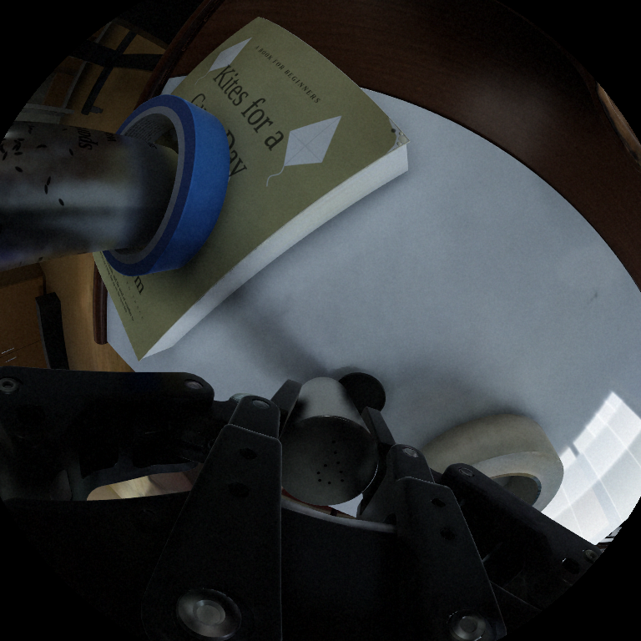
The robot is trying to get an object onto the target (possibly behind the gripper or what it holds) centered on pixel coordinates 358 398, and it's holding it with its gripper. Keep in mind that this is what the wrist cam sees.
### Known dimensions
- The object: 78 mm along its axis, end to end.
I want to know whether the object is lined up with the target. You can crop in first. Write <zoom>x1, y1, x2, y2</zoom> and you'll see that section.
<zoom>190, 300, 460, 570</zoom>
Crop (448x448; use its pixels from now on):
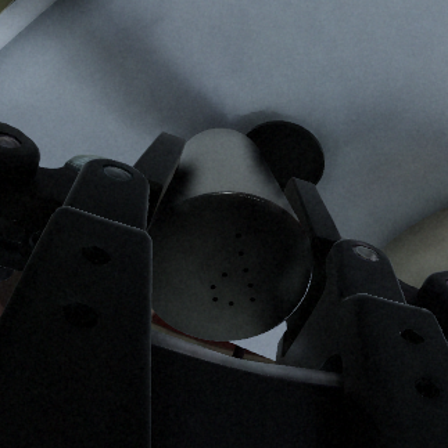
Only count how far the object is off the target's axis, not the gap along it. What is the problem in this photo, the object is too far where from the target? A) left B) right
A
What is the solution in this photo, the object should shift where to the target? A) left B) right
B
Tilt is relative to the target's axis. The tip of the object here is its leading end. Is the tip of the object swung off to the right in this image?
No.
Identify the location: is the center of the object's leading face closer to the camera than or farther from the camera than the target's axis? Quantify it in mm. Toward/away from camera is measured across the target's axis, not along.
6 mm farther
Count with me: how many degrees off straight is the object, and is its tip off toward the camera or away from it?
25 degrees, away from the camera.
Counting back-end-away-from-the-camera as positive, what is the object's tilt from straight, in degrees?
-25 degrees
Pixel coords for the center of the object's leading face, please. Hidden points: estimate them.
(220, 171)
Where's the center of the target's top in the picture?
(279, 163)
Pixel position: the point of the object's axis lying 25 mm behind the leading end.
(221, 191)
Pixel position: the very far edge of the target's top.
(265, 195)
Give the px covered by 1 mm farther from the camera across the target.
2.3
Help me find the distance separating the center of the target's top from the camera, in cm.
15.4 cm
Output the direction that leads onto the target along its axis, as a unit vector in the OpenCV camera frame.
[0.27, -0.27, 0.92]
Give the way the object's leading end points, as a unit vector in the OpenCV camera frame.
[0.00, 0.08, 1.00]
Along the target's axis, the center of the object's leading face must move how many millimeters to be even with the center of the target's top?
9 mm
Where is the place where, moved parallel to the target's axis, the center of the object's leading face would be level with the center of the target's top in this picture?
(226, 158)
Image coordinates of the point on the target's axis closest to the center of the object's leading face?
(275, 177)
